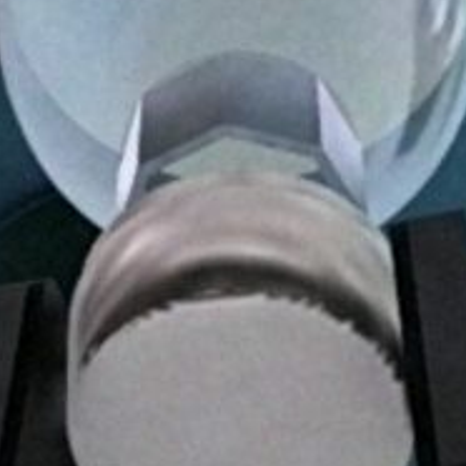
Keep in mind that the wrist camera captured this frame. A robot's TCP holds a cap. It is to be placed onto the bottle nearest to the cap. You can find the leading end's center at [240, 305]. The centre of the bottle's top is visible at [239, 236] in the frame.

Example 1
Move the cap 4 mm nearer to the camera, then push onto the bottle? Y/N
No. That move goes the wrong way. Move the cap 4 mm further from the camera. Then push it straight on.
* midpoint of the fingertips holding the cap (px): [238, 376]
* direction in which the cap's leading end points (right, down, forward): [0.06, -0.59, 0.80]
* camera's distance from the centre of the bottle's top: 21.3 cm
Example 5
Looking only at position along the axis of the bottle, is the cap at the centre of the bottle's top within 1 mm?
no
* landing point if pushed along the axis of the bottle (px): [240, 203]
